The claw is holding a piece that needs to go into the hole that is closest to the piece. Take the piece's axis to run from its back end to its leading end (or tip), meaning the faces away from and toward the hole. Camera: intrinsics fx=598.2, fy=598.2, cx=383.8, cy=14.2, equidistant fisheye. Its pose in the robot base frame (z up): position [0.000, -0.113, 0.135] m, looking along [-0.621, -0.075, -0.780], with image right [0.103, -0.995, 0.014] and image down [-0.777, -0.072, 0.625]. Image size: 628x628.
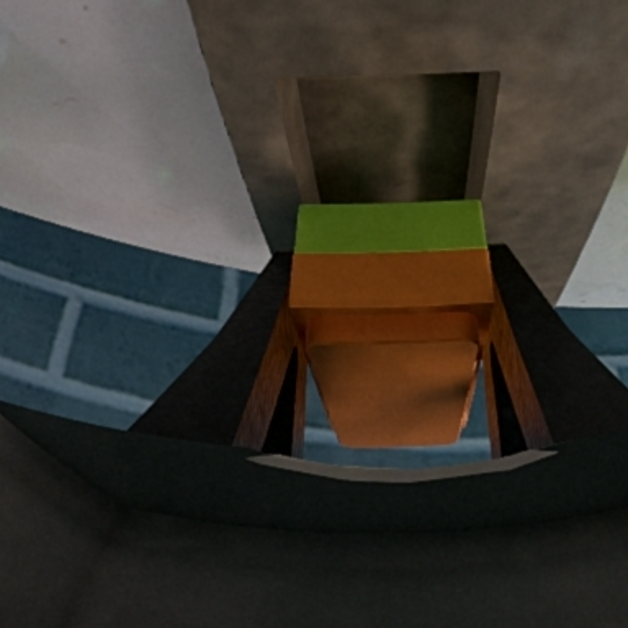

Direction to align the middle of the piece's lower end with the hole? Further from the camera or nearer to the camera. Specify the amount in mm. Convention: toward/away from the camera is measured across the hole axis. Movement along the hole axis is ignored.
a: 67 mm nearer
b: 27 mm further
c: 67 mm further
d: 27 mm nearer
d
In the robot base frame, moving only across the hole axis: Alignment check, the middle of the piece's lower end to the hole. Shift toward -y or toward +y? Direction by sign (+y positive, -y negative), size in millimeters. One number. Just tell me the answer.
+3
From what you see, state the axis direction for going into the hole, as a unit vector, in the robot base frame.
[0.00, 0.00, -1.00]
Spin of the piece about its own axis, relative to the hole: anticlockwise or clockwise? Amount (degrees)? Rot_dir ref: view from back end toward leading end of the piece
0 degrees
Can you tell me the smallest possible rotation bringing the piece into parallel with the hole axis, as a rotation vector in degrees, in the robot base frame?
[1, -6, 0]
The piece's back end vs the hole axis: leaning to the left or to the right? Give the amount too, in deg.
0 degrees
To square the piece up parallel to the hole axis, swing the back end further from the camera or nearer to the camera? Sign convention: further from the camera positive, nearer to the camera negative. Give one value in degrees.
+6
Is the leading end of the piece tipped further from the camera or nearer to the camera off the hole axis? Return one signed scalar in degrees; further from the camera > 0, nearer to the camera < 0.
+6
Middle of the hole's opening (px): (392, 203)
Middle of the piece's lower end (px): (394, 296)
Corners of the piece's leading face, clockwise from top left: (298, 204), (480, 198), (459, 354), (335, 358)
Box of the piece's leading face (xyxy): [298, 198, 480, 358]
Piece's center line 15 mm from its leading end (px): (395, 361)
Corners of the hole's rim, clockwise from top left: (272, 77), (501, 70), (467, 278), (322, 282)
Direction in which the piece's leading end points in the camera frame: [-0.01, -0.54, 0.84]
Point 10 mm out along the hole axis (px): (393, 253)
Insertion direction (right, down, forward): [-0.01, -0.63, 0.78]
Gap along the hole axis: 6 mm
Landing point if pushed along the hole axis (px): (393, 272)
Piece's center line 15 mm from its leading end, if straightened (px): (395, 363)
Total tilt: 6 degrees
